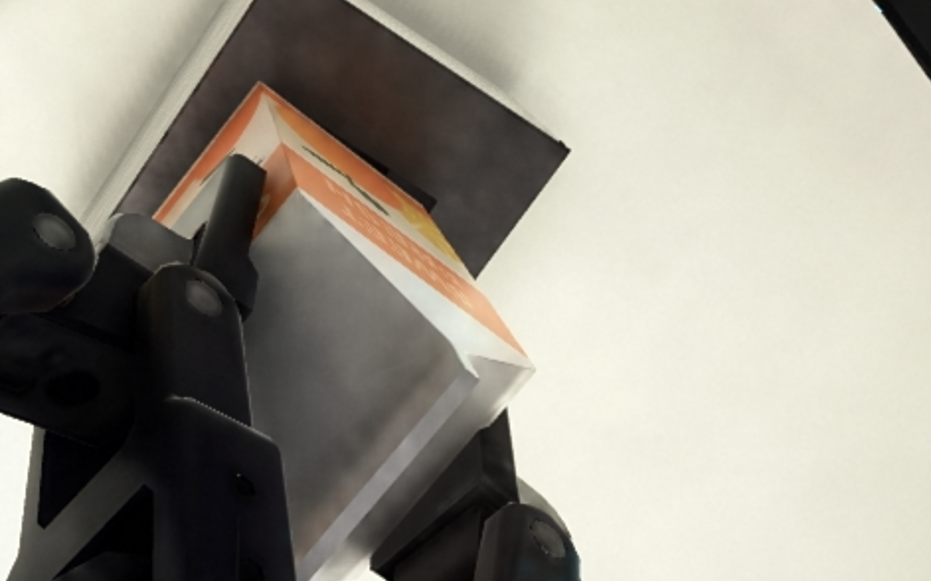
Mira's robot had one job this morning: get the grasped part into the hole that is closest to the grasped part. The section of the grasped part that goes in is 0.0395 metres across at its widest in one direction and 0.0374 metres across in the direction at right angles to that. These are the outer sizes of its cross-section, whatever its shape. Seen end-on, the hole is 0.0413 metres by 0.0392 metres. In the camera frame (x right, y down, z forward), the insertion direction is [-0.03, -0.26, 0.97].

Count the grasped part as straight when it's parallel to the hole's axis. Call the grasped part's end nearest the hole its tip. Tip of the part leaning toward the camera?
No

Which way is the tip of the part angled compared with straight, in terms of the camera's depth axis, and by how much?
Away from the camera, 2°

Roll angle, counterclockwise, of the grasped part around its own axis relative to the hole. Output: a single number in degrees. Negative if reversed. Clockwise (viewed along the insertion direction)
-5

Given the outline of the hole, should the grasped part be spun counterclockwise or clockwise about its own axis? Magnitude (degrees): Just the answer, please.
counterclockwise, 5 degrees

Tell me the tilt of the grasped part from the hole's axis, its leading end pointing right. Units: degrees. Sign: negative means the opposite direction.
-2

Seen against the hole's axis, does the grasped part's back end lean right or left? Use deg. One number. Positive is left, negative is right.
-2

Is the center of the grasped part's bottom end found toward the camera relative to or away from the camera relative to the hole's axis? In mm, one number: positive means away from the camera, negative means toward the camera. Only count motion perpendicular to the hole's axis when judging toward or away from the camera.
-3

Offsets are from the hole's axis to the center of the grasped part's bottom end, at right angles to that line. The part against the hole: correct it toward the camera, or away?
away
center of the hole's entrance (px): [292, 227]
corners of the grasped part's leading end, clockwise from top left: [259, 80], [423, 205], [301, 354], [136, 236]
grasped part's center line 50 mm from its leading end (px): [310, 315]
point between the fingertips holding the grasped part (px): [328, 284]
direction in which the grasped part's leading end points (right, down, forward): [-0.06, -0.22, 0.97]
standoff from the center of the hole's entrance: 4 mm
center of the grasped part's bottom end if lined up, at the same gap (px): [294, 234]
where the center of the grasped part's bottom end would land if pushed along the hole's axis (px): [279, 213]
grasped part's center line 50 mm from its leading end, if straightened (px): [302, 326]
